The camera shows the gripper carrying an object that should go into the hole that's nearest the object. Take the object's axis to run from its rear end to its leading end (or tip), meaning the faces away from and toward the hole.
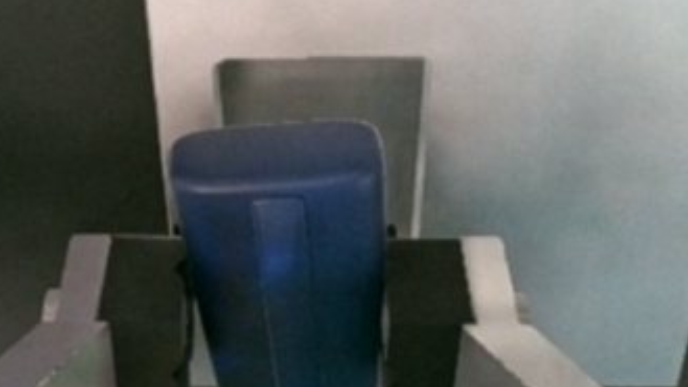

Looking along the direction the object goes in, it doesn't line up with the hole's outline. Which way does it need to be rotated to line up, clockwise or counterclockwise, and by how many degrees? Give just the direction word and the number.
clockwise 4
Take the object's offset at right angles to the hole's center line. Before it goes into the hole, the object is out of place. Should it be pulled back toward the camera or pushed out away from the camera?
Pulled back
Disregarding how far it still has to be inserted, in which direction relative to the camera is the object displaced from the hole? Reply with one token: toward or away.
away
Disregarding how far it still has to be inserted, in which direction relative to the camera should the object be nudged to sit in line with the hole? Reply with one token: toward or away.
toward
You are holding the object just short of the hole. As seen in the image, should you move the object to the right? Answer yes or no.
Yes
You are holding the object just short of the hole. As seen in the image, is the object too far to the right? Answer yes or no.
No
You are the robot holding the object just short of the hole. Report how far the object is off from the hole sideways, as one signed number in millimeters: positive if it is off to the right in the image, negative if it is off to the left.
-4 mm
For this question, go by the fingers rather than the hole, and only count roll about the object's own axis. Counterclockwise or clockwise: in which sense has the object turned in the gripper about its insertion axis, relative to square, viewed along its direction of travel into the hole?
Counterclockwise
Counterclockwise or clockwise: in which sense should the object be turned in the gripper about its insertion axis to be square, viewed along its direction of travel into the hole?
Clockwise
